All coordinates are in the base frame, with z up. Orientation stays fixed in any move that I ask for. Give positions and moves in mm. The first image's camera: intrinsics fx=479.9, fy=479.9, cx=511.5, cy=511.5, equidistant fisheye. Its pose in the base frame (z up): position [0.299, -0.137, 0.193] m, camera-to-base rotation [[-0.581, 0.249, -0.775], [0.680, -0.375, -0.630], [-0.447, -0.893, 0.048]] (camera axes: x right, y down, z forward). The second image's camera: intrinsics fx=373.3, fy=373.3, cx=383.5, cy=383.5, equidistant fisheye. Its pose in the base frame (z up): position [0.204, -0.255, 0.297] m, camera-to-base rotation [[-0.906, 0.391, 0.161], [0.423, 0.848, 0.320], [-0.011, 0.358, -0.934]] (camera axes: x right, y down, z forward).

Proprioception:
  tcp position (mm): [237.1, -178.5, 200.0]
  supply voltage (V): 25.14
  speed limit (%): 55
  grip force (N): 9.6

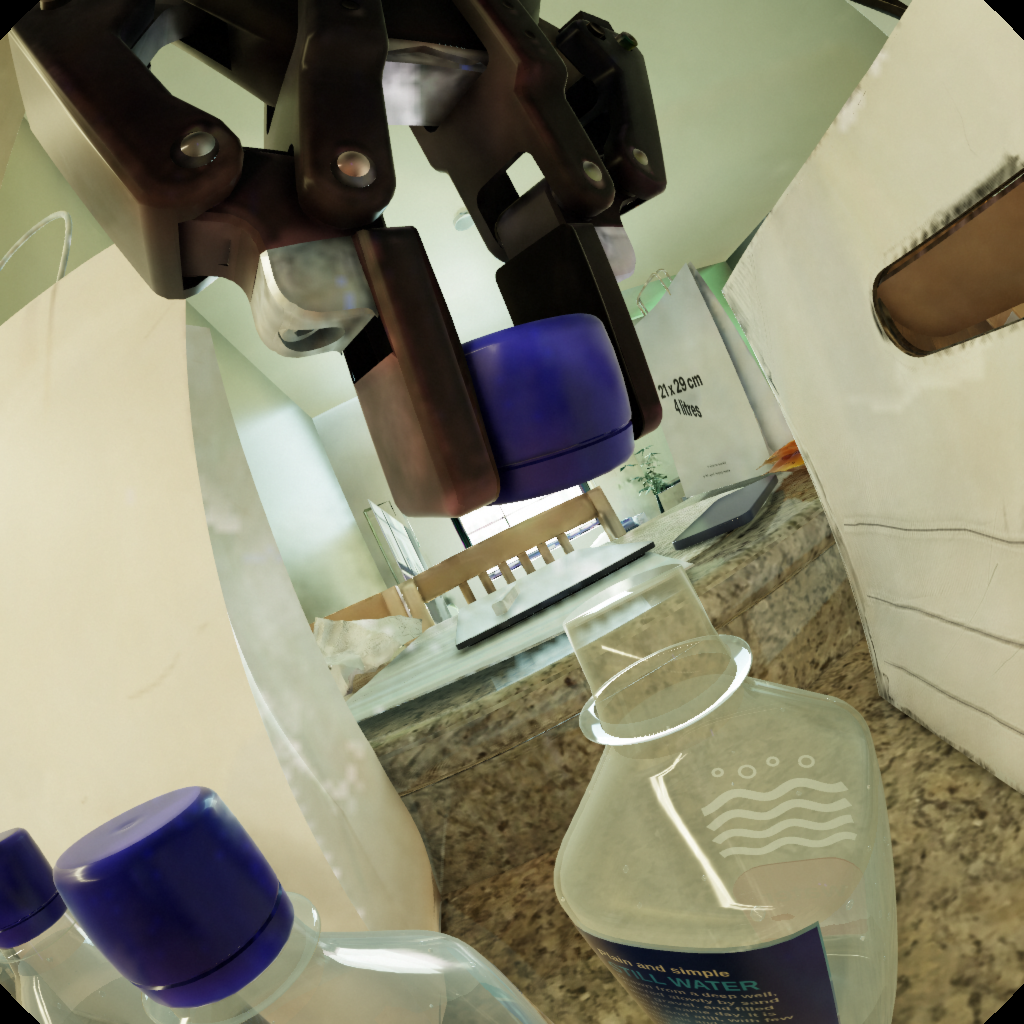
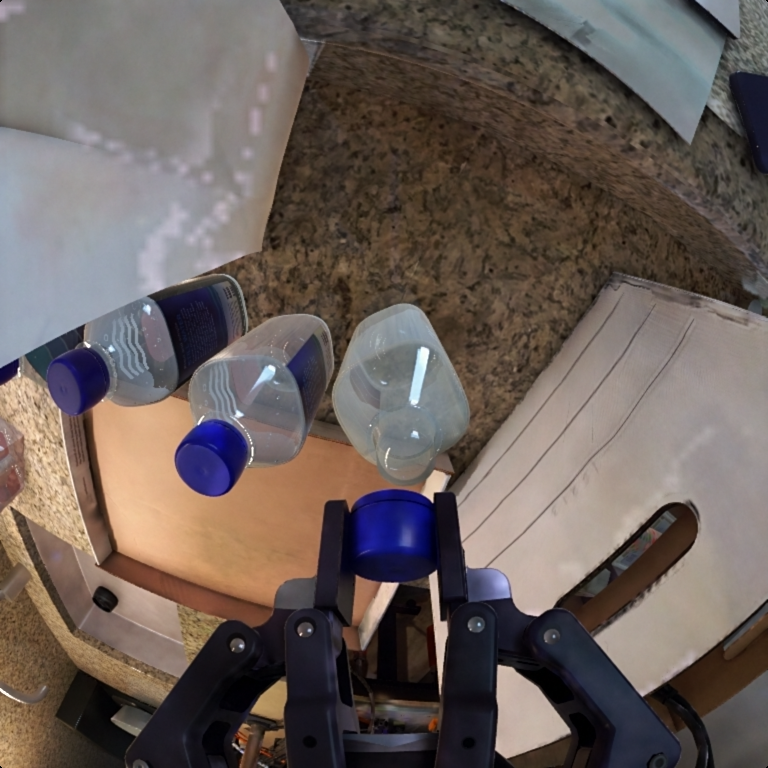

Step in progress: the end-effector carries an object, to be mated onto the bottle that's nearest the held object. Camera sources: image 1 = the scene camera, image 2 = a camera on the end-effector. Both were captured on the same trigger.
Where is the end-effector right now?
[237.1, -178.5, 200.0]

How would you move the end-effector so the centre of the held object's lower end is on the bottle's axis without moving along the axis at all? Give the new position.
[230.6, -180.2, 200.0]

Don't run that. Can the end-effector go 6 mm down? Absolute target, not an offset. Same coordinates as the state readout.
[237.1, -178.5, 194.0]
